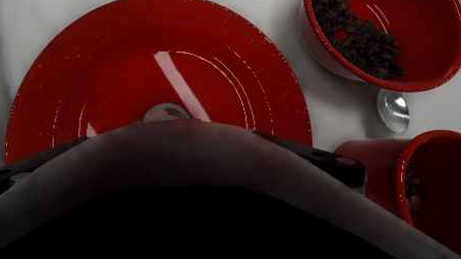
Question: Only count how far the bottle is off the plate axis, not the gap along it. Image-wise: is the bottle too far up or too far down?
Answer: Too far down
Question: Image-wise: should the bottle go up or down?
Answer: Up
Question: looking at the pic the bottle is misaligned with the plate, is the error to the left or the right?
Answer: to the left
